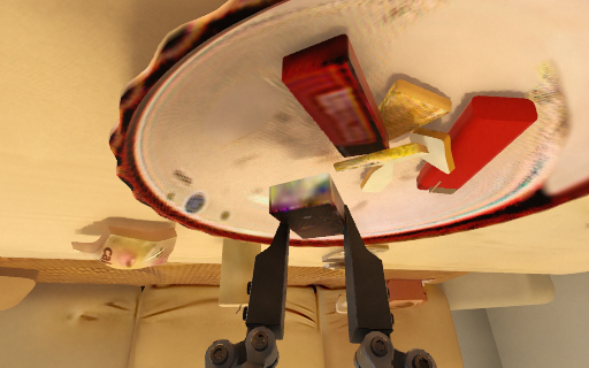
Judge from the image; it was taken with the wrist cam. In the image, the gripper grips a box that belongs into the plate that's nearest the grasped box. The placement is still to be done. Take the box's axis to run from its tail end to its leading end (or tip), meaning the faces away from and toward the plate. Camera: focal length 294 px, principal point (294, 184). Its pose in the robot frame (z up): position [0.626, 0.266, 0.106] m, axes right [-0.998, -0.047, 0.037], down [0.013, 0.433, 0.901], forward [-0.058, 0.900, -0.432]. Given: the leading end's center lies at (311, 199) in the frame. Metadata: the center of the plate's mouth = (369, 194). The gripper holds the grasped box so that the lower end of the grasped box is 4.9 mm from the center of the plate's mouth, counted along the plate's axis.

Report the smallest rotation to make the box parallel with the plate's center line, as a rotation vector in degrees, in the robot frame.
[0, 0, 0]

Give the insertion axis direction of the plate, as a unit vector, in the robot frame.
[0.00, 0.00, -1.00]

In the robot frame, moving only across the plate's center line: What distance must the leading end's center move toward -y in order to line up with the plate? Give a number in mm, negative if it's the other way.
-6.2

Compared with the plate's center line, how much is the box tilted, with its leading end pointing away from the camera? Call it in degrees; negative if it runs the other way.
0

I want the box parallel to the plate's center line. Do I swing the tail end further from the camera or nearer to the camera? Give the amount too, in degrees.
0°

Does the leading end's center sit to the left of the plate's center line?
Yes

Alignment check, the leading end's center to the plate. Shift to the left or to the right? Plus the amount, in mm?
Right, 28.6 mm

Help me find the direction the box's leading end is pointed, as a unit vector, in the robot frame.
[0.00, 0.01, -1.00]

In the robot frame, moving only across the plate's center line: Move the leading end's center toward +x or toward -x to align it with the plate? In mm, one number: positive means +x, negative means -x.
-30.8

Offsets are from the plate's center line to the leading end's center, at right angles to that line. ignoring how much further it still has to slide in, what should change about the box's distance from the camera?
make it farther

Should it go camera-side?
No.

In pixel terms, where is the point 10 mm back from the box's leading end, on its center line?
(312, 218)

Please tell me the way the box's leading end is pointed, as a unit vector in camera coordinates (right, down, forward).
[-0.04, -0.90, 0.44]

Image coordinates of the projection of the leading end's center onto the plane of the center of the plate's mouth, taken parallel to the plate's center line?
(310, 190)
